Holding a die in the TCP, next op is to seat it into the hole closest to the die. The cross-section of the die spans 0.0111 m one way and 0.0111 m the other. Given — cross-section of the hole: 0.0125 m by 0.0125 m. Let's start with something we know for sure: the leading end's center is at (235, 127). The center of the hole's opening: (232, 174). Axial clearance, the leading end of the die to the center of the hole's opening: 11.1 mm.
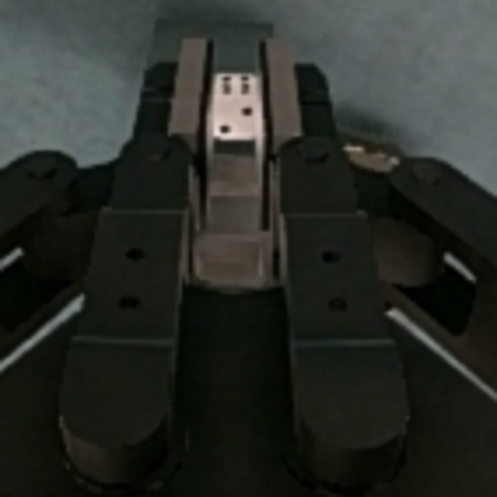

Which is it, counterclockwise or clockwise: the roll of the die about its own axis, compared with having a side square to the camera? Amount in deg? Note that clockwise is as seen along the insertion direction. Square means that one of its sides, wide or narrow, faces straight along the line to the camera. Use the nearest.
counterclockwise, 1°
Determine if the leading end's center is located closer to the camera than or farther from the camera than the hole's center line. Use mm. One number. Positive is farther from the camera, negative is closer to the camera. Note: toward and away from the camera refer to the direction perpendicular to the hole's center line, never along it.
2.5
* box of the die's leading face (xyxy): [210, 114, 260, 142]
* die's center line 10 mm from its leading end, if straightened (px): (236, 89)
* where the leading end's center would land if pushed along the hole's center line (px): (234, 168)
